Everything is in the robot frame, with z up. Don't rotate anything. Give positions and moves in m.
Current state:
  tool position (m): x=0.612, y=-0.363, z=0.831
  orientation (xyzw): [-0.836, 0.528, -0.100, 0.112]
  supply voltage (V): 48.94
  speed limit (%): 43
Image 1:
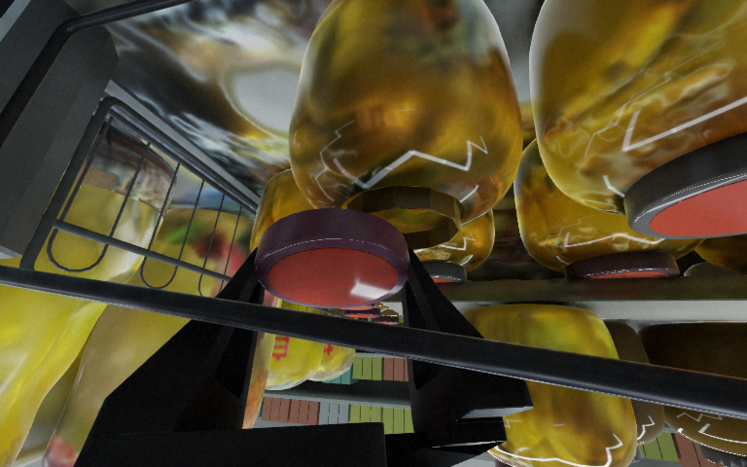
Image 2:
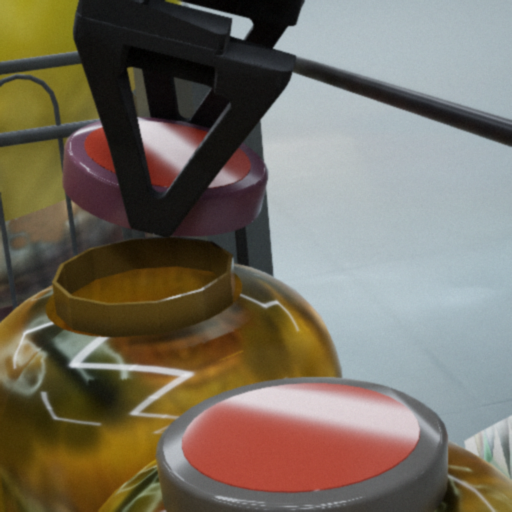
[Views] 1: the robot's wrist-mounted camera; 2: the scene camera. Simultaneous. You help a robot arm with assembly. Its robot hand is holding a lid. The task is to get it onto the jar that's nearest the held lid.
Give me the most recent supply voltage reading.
48.94 V

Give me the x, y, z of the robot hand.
x=0.612, y=-0.363, z=0.831
